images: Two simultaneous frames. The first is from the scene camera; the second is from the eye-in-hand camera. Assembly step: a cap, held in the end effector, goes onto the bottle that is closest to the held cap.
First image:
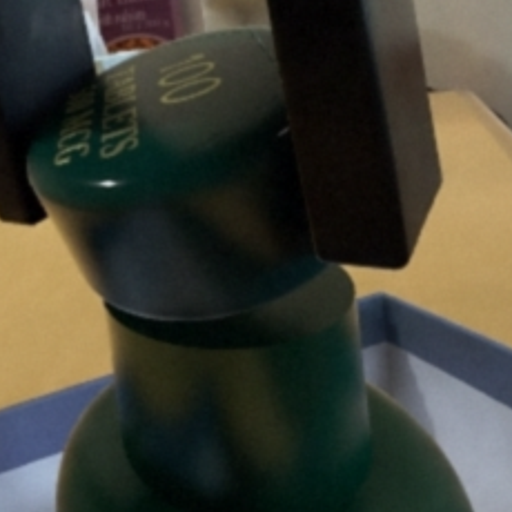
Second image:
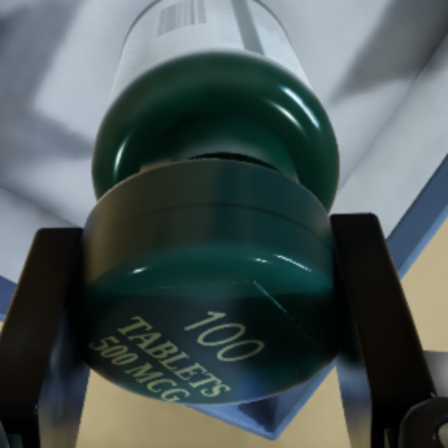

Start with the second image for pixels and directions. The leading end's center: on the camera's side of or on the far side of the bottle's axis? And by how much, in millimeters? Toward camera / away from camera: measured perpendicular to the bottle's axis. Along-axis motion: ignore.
Camera's side, 4 mm
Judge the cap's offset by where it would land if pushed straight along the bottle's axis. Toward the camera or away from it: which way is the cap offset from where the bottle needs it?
Toward
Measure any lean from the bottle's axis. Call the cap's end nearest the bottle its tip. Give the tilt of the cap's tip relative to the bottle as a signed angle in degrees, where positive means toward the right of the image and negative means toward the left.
+2°
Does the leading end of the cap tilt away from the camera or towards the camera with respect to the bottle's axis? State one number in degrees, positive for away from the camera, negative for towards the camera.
-23
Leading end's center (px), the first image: [210, 204]
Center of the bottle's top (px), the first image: [221, 281]
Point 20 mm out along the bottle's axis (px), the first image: [202, 129]
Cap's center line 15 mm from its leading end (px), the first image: [172, 112]
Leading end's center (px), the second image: [207, 242]
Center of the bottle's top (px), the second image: [221, 236]
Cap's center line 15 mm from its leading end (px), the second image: [209, 325]
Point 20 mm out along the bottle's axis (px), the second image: [227, 302]
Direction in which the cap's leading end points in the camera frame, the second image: [-0.01, -0.64, 0.76]
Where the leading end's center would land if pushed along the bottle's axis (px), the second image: [206, 216]
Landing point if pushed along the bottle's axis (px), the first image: [217, 266]
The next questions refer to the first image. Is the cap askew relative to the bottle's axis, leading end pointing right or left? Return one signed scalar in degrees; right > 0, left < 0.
12
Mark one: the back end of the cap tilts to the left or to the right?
left
